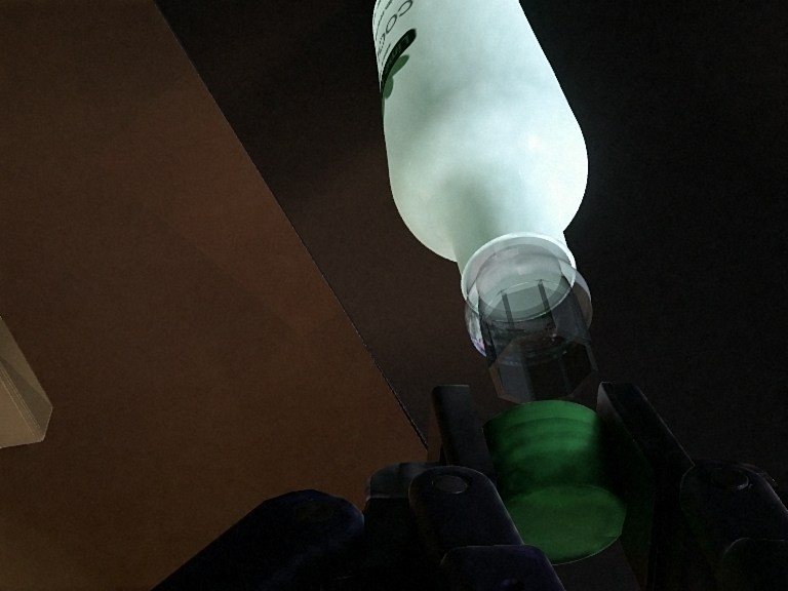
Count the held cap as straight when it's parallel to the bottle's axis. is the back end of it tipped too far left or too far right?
left
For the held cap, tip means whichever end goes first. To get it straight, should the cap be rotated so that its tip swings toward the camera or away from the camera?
Away from the camera
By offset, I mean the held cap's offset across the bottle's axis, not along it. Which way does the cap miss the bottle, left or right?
left
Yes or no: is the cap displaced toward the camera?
No
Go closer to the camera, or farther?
Closer.
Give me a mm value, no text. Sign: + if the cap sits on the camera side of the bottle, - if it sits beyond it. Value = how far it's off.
-2.5
